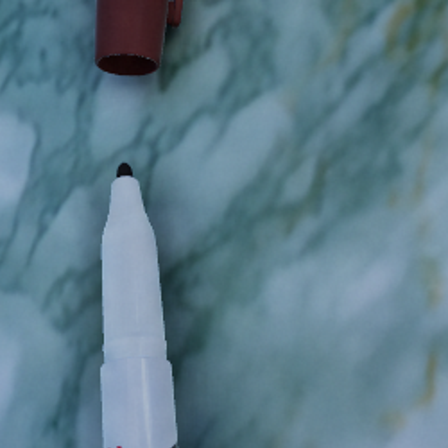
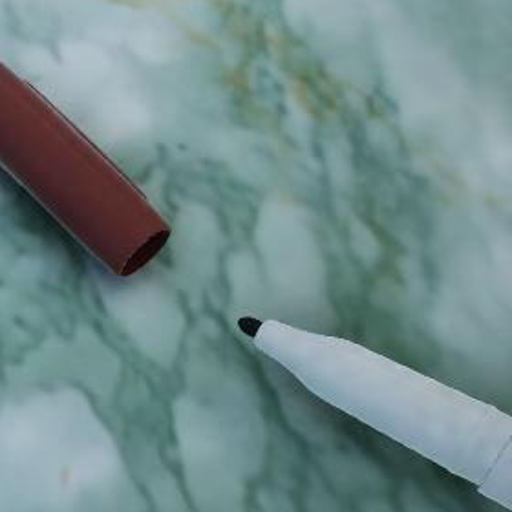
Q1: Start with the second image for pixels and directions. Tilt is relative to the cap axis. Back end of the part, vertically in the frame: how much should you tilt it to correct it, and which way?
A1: 17°, down

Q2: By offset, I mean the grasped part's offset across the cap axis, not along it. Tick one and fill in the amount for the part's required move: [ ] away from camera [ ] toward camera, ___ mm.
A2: Away from camera, 1.7 mm

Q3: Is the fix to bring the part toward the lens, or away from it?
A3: Away from the lens, 1.7 mm.

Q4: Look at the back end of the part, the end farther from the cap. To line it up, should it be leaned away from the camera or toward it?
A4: Away

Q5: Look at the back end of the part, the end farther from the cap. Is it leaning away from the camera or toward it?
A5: Toward it

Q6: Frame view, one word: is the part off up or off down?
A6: up
